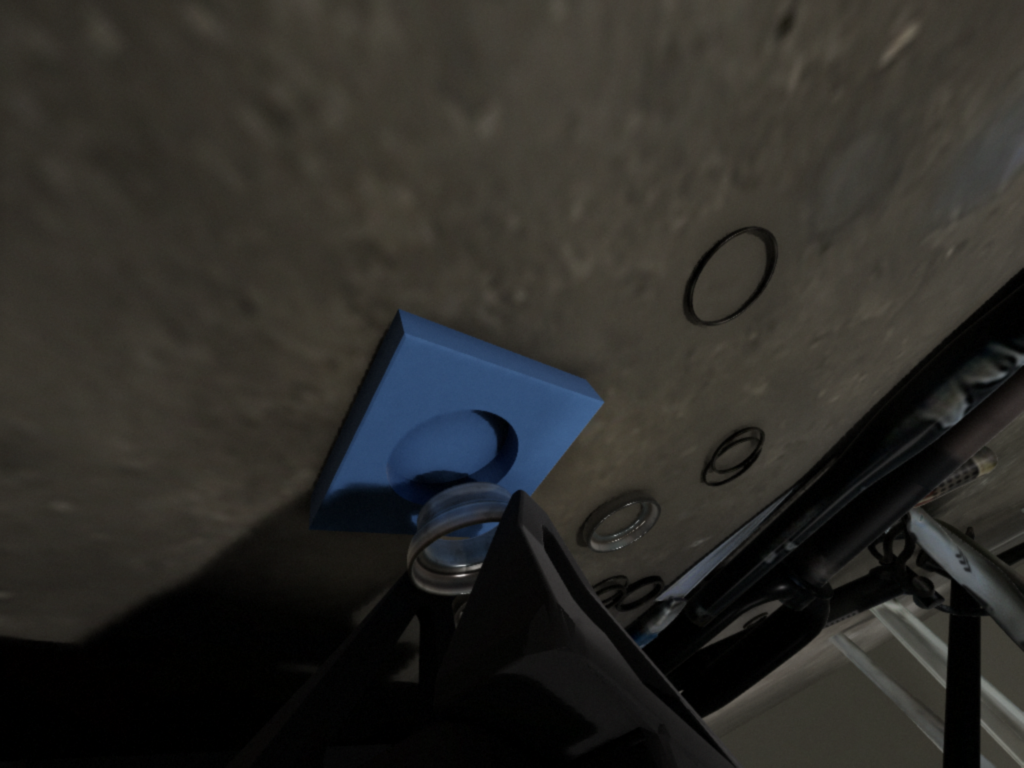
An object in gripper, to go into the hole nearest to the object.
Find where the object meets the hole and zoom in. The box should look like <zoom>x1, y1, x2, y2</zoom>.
<zoom>330, 350, 610, 630</zoom>
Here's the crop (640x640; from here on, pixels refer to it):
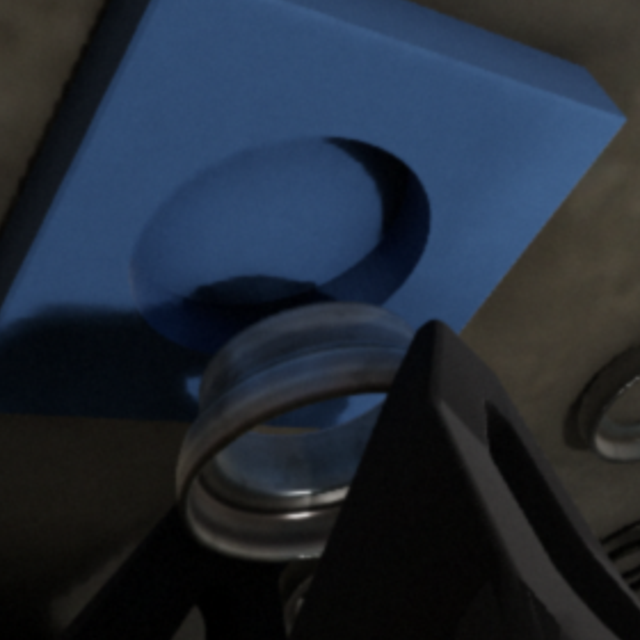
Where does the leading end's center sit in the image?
(312, 373)
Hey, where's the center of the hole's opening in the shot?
(287, 255)
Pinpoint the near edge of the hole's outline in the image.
(256, 145)
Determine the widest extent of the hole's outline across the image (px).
312 px
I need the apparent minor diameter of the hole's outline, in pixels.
205 px
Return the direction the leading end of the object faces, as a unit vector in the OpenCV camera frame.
[-0.26, -0.59, 0.76]
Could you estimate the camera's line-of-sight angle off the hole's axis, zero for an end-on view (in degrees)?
49°
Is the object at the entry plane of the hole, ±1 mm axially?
no
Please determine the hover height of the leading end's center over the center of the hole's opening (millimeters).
8.7 mm
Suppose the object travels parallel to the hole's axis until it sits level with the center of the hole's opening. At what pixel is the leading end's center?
(299, 328)
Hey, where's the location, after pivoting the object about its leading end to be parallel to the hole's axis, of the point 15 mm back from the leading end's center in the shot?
(338, 463)
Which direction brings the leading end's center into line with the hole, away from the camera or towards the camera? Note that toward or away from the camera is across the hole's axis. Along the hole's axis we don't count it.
towards
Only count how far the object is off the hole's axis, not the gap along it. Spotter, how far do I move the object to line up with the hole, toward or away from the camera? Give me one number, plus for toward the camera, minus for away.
+17.6 mm
